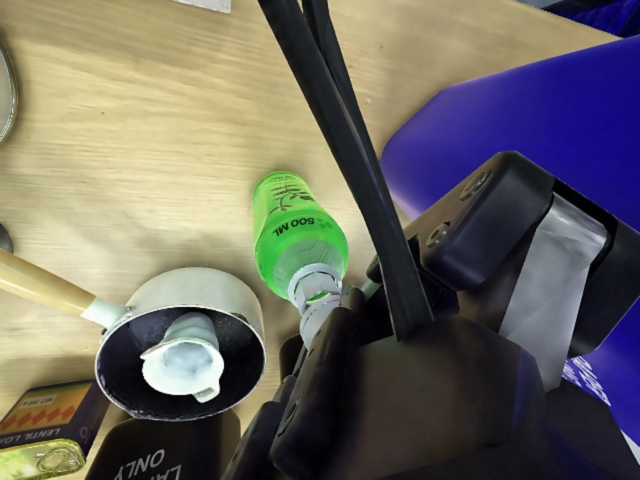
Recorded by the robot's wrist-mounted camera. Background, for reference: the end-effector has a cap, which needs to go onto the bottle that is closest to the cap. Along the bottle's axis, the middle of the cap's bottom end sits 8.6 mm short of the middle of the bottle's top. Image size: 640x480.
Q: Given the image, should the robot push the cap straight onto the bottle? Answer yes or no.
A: No. Tilt the cap's rear end 9 deg to the left, pivoting on its leading end. Then push it straight on.
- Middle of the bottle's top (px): (323, 309)
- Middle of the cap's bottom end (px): (328, 321)
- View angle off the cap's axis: 44 deg
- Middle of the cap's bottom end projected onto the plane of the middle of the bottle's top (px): (323, 310)
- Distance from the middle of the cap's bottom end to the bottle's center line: 0.6 mm
